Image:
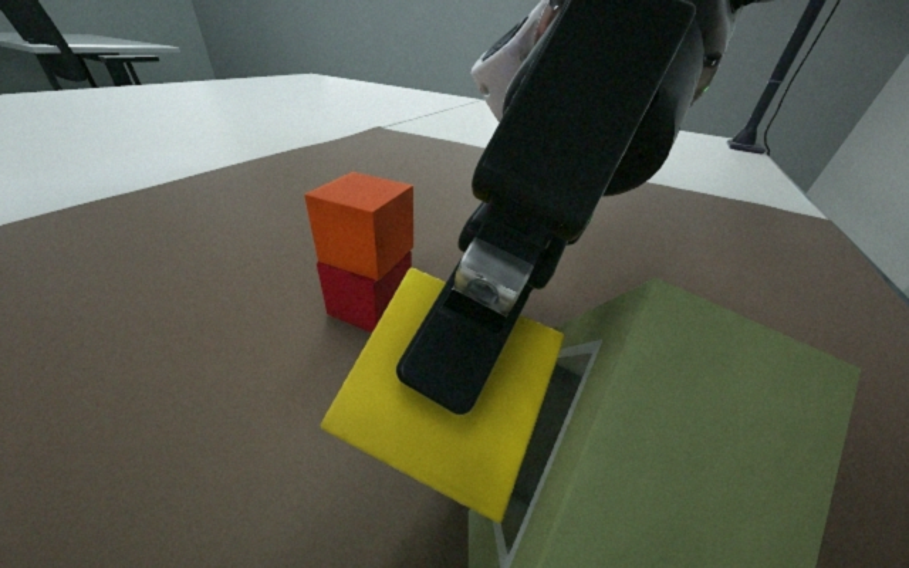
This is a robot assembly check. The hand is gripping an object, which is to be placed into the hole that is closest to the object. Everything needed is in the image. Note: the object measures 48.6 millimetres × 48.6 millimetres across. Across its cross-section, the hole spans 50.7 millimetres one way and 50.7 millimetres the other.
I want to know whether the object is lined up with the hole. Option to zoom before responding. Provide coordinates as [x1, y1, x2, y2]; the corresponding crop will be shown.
[340, 168, 740, 568]
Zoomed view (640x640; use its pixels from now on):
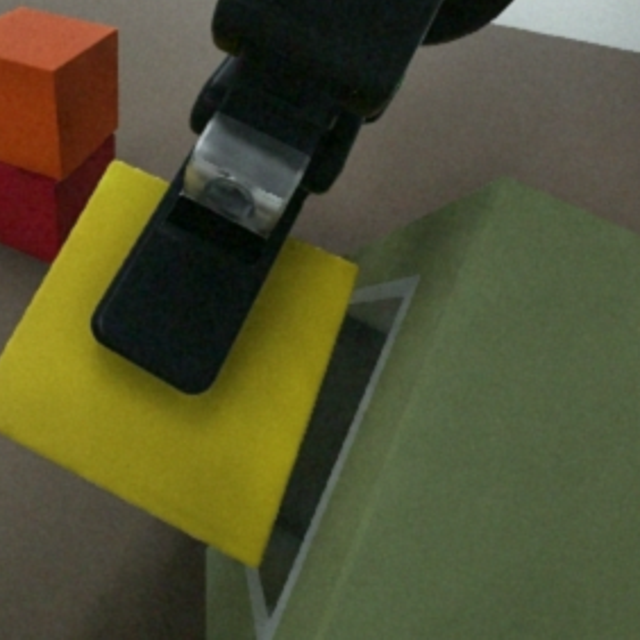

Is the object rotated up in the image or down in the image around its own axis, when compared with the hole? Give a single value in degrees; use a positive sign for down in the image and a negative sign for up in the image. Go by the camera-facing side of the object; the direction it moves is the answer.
-8.7

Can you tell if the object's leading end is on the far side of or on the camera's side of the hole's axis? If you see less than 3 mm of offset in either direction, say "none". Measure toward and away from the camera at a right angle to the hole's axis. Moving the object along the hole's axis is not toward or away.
none

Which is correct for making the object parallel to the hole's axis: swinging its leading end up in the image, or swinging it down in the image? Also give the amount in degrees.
2.7 deg down

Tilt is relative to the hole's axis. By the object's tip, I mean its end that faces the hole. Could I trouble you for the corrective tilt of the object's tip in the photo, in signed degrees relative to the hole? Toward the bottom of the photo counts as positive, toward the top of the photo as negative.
+2.7°

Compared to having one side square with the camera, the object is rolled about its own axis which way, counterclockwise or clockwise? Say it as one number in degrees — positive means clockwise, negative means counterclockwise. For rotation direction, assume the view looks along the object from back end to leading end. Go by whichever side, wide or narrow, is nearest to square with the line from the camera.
-5.0

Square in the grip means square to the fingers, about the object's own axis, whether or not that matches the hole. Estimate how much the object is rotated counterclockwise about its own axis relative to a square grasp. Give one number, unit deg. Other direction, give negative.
1.8

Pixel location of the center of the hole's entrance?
(309, 419)

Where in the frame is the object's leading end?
(285, 404)

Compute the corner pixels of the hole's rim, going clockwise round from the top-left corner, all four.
(332, 306), (404, 296), (269, 622), (244, 505)

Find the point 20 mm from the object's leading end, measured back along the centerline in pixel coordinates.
(193, 359)

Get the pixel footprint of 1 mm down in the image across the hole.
5.3

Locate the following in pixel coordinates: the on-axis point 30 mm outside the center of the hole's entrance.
(174, 346)

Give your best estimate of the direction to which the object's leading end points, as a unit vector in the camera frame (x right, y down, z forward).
[0.91, 0.40, -0.14]

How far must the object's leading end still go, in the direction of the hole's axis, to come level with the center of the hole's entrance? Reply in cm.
0.53 cm

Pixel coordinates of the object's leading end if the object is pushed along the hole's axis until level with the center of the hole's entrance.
(310, 417)

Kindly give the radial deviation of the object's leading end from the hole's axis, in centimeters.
0.07
